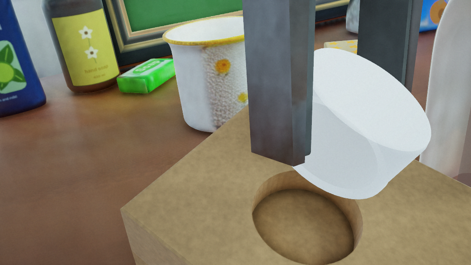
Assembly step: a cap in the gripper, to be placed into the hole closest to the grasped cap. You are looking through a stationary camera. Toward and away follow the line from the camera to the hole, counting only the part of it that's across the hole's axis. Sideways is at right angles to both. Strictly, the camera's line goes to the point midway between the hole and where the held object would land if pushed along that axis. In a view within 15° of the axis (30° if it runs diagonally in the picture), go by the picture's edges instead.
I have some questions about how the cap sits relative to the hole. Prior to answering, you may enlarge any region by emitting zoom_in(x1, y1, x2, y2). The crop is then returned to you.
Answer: zoom_in(220, 25, 460, 265)
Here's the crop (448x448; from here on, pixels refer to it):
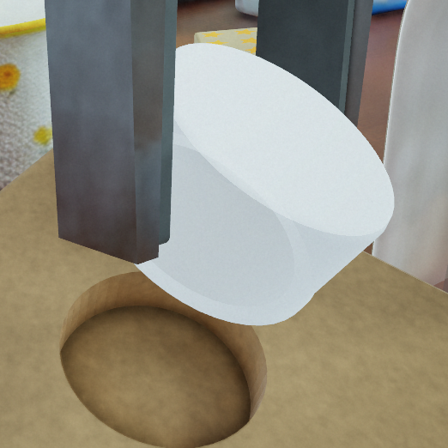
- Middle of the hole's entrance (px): [162, 350]
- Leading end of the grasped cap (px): [203, 217]
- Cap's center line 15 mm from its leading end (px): [258, 153]
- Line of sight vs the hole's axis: 36°
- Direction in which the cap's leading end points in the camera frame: [-0.38, 0.65, 0.66]
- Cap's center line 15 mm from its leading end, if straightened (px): [226, 146]
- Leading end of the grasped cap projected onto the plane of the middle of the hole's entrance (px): [161, 351]

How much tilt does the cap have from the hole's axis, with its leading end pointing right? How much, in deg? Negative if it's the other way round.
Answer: -19

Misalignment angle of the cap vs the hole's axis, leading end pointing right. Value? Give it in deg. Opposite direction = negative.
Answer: -19

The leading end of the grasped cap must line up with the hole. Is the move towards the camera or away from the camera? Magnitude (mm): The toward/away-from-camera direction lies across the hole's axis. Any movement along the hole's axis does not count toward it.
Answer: 0.1 mm away
